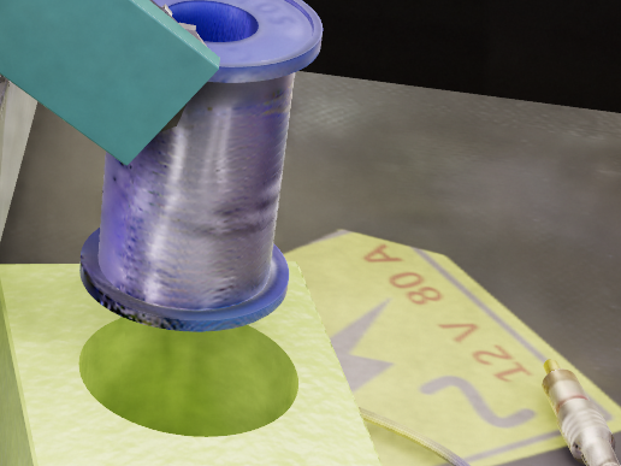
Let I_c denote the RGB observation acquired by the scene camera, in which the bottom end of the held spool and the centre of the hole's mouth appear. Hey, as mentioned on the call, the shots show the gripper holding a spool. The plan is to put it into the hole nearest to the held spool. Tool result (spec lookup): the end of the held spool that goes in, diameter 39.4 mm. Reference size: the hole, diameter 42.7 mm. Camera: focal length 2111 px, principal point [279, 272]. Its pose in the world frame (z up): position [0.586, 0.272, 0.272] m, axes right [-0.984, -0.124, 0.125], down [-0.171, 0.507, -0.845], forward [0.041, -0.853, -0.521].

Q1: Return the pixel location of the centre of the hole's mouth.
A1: [189, 370]
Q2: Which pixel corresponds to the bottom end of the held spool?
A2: [184, 274]
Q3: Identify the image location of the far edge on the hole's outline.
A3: [196, 310]
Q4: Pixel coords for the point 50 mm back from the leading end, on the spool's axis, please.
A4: [205, 32]
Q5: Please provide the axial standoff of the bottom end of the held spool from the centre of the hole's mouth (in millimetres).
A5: 20.8 mm
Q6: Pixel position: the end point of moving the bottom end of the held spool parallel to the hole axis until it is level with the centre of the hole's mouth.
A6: [173, 365]
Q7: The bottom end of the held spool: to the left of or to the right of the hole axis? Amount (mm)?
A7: Left, 3.2 mm
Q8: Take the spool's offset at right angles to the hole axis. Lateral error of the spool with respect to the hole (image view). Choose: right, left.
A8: Left
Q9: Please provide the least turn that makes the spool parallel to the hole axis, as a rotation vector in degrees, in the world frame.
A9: [0, -2, 0]
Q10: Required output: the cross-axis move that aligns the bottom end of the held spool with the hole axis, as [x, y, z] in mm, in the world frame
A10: [-3.3, 0.8, 0.0]
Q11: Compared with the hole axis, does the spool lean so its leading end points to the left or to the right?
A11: Right
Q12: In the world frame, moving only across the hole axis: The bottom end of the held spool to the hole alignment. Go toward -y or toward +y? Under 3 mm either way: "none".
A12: none
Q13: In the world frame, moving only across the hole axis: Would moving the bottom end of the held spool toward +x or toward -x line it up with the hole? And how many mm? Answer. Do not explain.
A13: -x, 3.3 mm
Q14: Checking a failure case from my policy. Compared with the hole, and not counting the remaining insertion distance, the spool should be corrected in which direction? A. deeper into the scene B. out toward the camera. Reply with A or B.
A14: B
